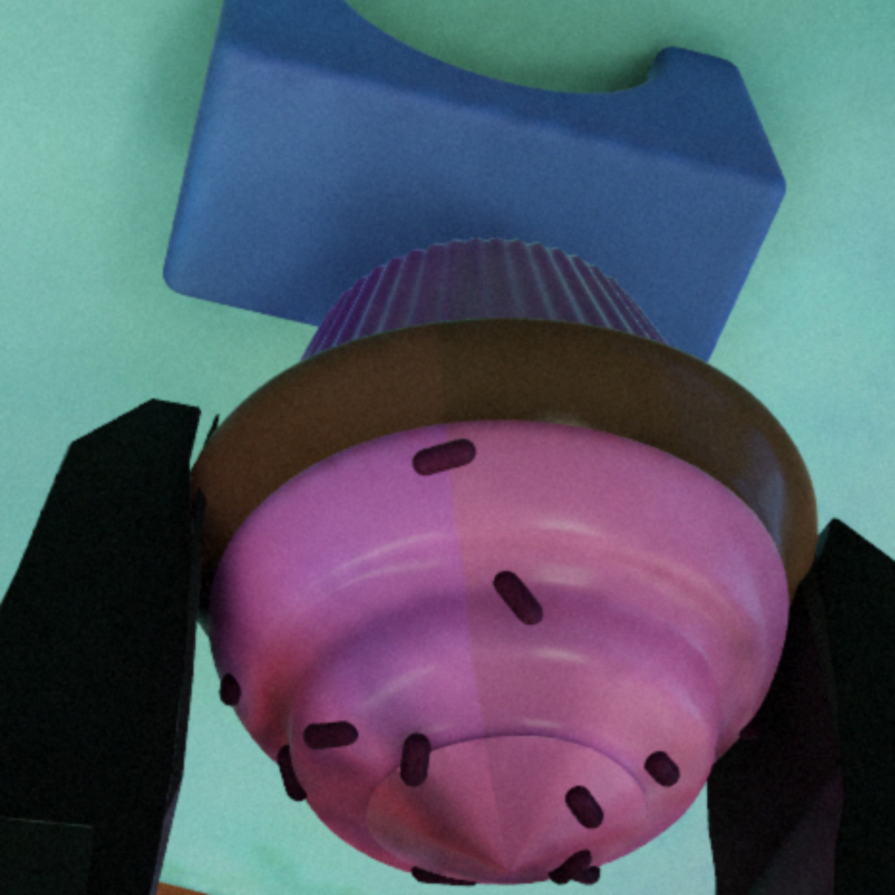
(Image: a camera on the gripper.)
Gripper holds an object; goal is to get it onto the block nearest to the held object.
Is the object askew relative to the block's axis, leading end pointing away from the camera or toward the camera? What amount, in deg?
toward, 8 degrees

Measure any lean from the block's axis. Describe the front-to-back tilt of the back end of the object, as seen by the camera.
Leaning away from the camera

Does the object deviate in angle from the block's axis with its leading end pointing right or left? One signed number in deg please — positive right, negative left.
0

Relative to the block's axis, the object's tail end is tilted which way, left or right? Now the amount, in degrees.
0 degrees

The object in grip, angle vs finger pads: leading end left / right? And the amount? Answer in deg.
0 degrees

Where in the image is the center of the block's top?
(471, 246)

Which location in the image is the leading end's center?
(481, 356)

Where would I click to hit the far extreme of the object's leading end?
(486, 470)

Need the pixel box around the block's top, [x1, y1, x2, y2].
[166, 48, 793, 419]

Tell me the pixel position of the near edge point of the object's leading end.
(475, 226)

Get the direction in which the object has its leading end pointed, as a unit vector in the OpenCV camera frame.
[0.01, -0.65, 0.76]

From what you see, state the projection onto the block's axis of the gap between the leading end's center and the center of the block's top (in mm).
18.7 mm

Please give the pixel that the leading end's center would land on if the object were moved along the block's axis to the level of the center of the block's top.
(475, 248)

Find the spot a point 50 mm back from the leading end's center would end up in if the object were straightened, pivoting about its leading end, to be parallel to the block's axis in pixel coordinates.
(504, 799)
